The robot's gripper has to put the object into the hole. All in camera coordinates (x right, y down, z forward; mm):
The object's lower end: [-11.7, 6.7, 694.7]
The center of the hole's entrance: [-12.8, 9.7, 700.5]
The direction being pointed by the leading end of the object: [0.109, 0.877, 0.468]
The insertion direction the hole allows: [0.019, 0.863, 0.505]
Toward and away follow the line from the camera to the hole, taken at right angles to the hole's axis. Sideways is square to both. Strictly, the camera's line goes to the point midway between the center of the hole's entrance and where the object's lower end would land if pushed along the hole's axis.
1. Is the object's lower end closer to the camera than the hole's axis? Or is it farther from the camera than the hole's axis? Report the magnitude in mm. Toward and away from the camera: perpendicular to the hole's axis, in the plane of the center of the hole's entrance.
closer, 4 mm
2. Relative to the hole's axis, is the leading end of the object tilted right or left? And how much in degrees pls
right, 5.1 degrees
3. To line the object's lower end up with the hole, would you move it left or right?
left
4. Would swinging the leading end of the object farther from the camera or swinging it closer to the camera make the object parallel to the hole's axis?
farther
